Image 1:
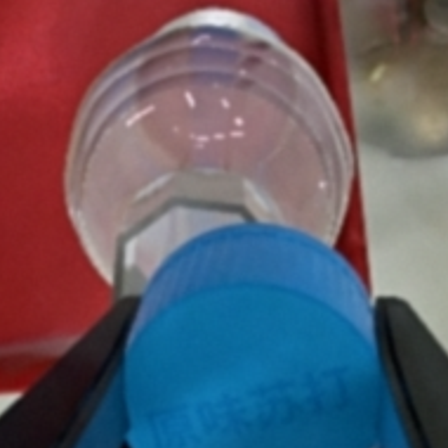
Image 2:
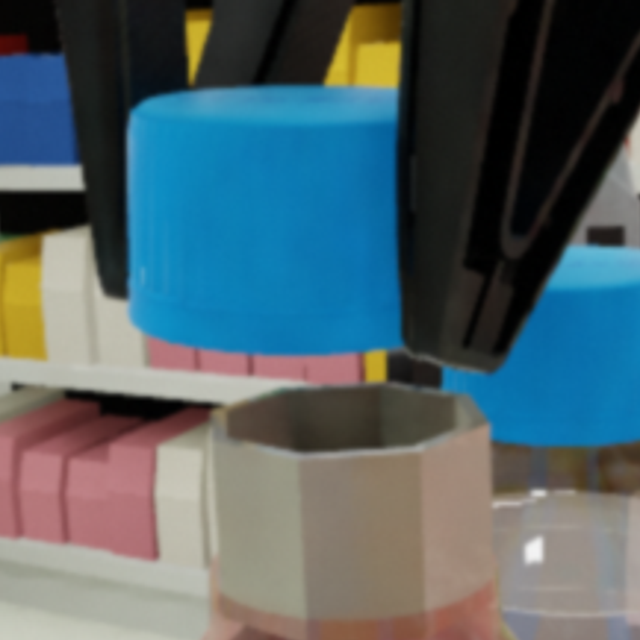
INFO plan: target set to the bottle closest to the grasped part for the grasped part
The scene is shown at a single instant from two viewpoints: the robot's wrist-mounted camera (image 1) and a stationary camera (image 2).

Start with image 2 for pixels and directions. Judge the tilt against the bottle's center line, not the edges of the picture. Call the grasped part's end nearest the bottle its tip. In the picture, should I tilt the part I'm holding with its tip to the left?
No
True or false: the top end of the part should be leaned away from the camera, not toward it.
True
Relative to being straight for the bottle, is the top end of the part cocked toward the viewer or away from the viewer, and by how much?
Toward the viewer, 3°
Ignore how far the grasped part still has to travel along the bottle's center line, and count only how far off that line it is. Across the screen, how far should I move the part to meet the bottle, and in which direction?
3.9 mm to the right
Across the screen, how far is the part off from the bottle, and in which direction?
3.9 mm to the left
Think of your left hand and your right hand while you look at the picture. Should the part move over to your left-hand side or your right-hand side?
It should move over to the right-hand side.
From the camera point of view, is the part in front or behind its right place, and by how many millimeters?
Behind, 7.8 mm
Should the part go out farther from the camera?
No
